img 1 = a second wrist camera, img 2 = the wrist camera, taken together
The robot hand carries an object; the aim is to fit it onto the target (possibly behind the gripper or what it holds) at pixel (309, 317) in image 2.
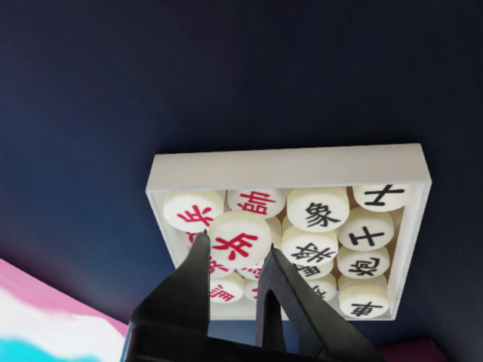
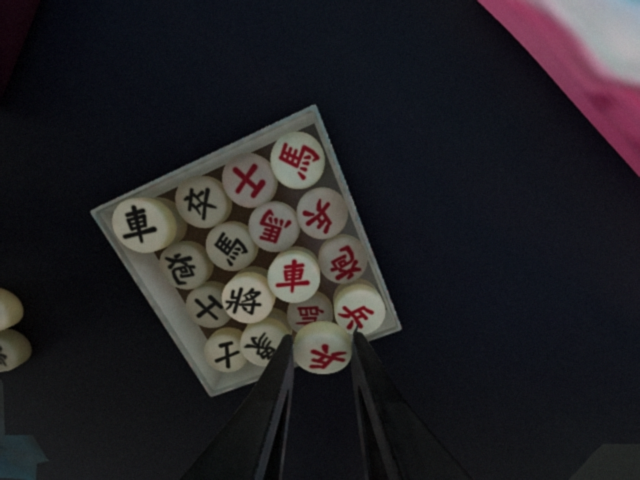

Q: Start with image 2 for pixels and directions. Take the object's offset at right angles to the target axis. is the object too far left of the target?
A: no

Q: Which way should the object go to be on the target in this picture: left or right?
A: left

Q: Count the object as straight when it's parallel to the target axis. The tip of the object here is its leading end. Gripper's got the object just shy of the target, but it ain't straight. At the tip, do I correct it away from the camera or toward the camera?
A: Away
